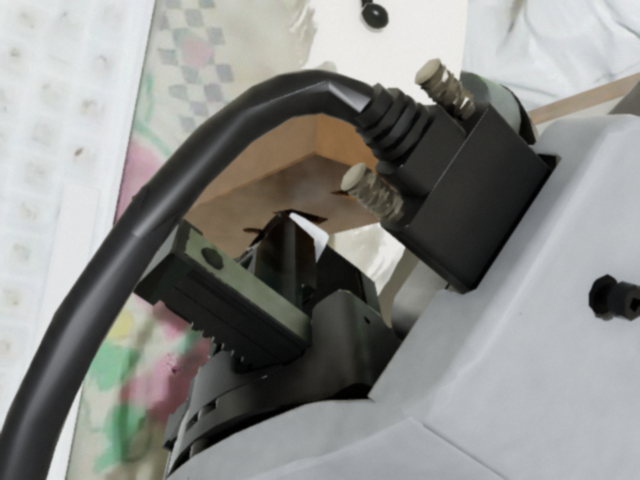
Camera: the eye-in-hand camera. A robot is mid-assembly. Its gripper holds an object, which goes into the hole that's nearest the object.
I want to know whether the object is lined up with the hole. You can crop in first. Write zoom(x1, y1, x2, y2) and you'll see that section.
zoom(230, 130, 400, 300)
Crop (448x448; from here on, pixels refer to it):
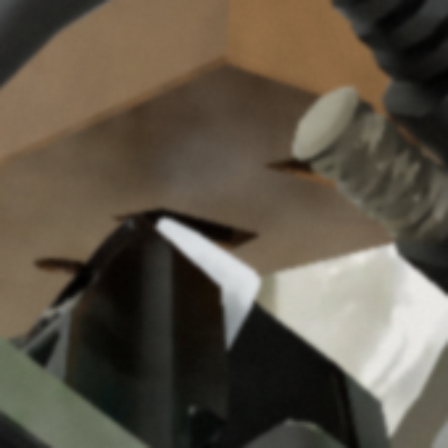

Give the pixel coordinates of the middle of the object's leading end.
(220, 244)

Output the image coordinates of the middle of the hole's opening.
(191, 228)

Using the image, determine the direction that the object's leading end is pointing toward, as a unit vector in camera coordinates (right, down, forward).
[0.41, -0.87, 0.26]

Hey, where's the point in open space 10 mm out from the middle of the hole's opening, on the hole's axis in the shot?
(184, 298)

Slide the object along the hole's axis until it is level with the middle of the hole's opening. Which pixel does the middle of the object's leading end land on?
(222, 213)

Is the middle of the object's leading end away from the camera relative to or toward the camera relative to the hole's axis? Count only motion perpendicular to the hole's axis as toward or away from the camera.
Toward

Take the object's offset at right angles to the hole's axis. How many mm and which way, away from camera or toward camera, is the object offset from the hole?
9 mm toward the camera.

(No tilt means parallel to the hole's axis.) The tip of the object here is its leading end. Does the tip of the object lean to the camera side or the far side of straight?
It leans to the far side, by 2.6°.

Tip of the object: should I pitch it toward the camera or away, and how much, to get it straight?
Toward, 2.6°

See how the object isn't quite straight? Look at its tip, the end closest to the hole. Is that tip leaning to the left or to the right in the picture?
Right

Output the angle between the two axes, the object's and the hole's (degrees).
19.3°
